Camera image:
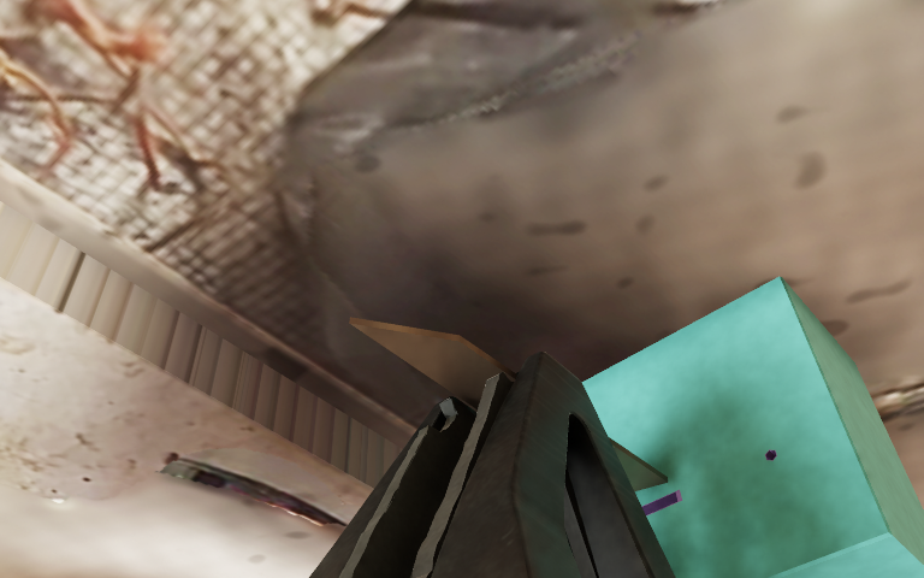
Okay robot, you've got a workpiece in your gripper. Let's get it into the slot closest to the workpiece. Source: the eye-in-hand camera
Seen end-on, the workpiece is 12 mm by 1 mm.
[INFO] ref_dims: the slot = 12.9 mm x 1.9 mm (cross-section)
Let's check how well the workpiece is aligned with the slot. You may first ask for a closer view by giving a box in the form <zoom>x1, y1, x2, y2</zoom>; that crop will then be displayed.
<zoom>600, 420, 730, 550</zoom>
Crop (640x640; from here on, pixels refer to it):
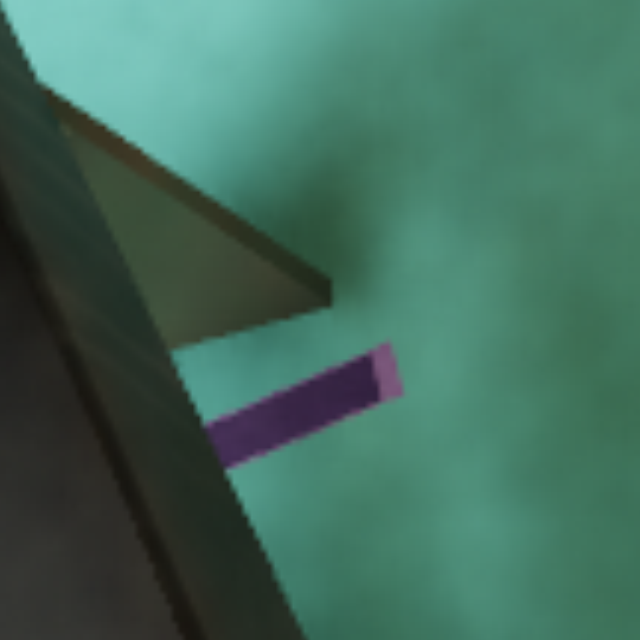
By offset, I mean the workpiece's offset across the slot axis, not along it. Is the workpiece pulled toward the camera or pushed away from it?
pushed
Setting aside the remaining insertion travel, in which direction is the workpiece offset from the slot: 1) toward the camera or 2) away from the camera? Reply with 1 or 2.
2
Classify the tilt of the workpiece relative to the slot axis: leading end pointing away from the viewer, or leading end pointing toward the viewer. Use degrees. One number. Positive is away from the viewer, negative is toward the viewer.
1.5
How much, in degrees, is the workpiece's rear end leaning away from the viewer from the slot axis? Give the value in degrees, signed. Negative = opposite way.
-1.5
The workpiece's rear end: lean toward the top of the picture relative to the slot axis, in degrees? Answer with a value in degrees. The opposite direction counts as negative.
-2.1
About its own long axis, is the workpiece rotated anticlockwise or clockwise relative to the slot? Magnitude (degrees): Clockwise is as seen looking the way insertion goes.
clockwise, 9.9°
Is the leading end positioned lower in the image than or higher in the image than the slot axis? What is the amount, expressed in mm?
higher, 2.5 mm
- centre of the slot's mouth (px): [217, 446]
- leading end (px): [184, 334]
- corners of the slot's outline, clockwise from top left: [59, 491], [370, 353], [381, 400], [68, 537]
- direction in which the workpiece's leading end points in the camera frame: [0.66, 0.49, 0.57]
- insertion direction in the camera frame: [0.65, 0.52, 0.55]
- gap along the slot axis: 1.6 mm
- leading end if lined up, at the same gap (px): [192, 429]
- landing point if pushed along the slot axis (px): [208, 352]
